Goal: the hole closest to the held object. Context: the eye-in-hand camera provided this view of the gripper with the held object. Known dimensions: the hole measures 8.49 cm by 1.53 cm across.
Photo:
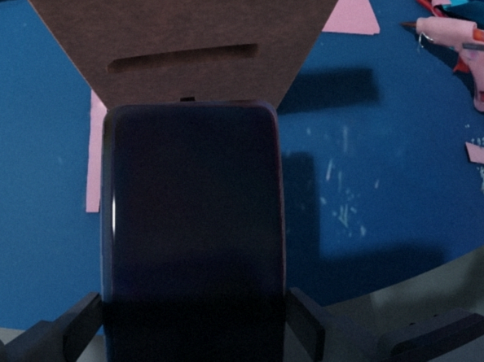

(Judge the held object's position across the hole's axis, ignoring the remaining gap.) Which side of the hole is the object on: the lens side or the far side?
the lens side
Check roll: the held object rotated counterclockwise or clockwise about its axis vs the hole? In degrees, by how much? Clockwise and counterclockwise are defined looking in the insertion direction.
clockwise, 1°
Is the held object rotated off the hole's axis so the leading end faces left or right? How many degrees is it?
right, 5°
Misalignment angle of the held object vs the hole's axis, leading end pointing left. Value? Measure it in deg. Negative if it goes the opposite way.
-5
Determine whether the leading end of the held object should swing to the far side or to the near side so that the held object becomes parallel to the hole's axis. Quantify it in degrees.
far side, 1°
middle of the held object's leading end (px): [189, 101]
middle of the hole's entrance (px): [183, 57]
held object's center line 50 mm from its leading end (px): [192, 213]
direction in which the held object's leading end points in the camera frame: [-0.02, -0.96, 0.29]
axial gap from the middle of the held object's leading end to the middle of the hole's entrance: 30.7 mm
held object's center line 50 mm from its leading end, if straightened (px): [202, 213]
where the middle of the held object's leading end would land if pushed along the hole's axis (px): [182, 44]
